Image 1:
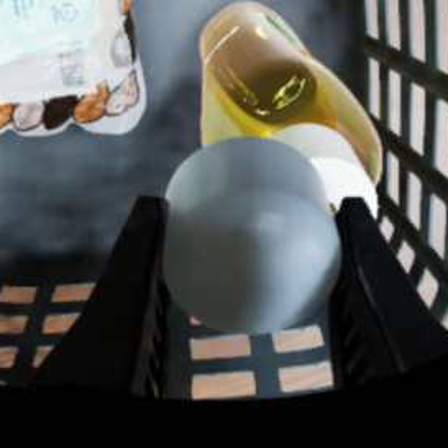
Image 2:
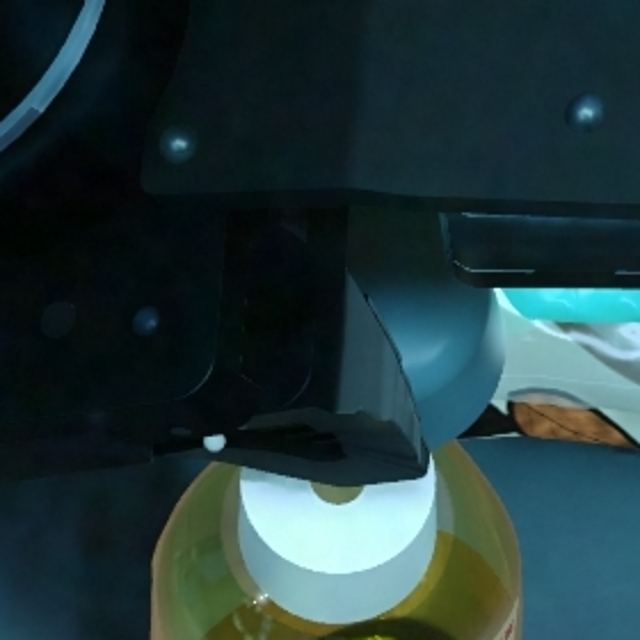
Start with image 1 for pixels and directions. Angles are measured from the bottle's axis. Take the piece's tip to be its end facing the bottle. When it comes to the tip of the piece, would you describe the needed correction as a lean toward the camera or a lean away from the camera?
Away
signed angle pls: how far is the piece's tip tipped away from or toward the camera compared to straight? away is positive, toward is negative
-6°
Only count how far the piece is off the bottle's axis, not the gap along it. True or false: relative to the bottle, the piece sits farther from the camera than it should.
False
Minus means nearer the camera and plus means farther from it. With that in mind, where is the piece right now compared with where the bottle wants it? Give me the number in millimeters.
-10.4 mm
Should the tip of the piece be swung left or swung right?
It should be swung left.
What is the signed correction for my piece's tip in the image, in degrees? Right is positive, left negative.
-2°
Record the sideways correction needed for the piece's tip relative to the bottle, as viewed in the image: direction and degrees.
Left, 2°
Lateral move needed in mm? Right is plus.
15.1 mm
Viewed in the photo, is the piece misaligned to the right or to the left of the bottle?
Left
